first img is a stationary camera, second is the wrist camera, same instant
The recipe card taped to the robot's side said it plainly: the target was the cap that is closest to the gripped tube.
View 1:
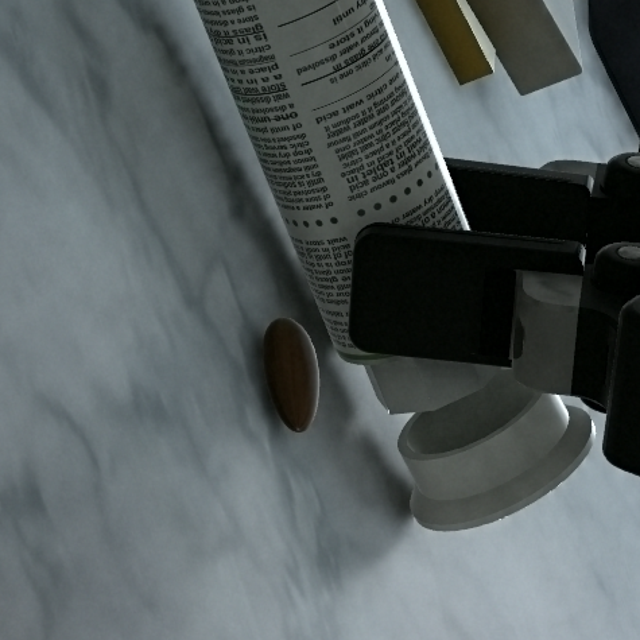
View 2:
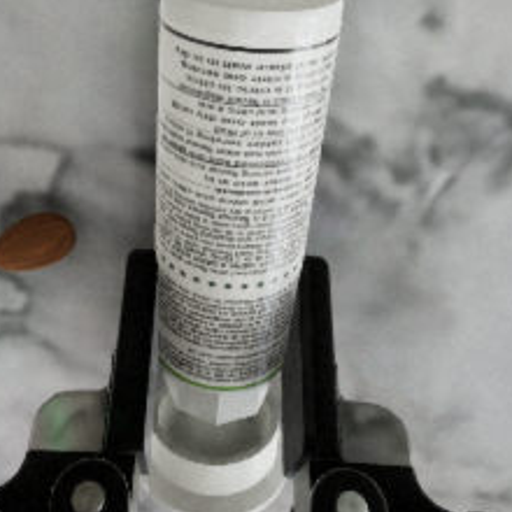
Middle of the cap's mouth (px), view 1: [471, 411]
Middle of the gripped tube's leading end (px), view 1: [442, 380]
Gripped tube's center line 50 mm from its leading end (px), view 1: [339, 122]
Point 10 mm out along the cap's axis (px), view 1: [446, 363]
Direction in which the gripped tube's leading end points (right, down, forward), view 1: [0.34, 0.86, 0.37]
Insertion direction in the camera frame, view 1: [0.44, 0.82, 0.37]
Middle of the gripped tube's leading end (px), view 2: [217, 380]
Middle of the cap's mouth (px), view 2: [214, 412]
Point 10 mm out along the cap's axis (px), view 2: [215, 377]
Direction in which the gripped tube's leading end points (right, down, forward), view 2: [-0.06, 0.87, 0.49]
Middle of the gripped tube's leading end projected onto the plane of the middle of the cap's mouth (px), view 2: [216, 405]
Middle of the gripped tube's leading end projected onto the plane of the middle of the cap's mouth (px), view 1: [460, 414]
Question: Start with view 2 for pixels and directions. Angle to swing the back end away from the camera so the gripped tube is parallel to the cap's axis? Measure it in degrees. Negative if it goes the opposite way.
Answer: 6
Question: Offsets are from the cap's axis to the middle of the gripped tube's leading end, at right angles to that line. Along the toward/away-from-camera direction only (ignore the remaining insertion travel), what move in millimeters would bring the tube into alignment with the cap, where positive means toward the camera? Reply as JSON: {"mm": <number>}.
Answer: {"mm": 2.2}
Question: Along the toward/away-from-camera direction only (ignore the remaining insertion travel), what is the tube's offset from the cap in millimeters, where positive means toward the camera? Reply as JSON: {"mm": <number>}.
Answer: {"mm": -2.2}
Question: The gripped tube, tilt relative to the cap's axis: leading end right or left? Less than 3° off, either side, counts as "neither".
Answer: neither
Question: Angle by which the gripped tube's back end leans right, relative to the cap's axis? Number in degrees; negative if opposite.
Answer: 2
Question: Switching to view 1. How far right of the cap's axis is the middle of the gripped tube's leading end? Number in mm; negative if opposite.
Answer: -2.0
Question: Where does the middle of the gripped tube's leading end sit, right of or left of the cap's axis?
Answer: Left
